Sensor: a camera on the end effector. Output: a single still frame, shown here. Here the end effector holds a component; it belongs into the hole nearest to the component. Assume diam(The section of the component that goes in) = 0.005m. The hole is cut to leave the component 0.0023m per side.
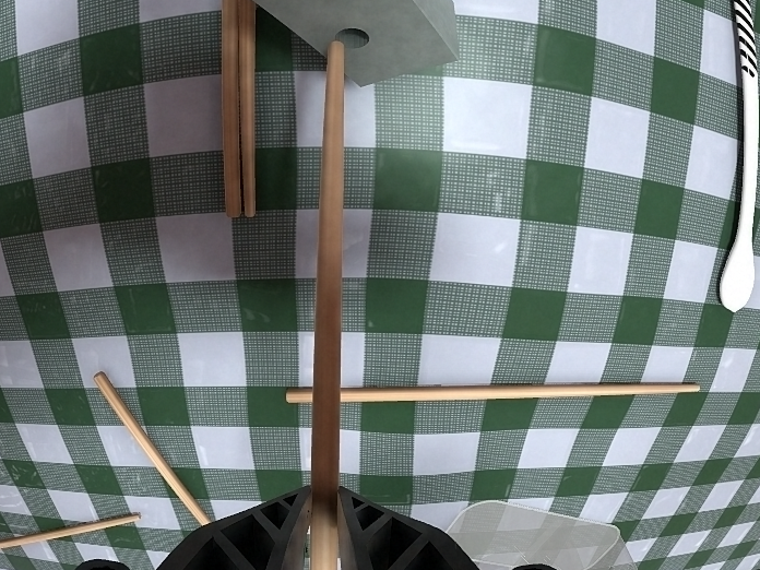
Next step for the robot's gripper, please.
Shift the component 4.3 mm to the right. Then guide it straight in.
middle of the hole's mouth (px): (352, 38)
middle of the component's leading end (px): (336, 43)
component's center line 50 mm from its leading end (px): (331, 199)
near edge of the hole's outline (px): (352, 28)
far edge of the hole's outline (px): (351, 48)
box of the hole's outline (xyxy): [334, 28, 369, 48]
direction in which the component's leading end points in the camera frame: [0.02, -1.00, 0.03]
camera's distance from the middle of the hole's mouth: 15.2 cm
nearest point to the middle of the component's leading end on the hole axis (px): (351, 44)
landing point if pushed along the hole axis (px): (336, 37)
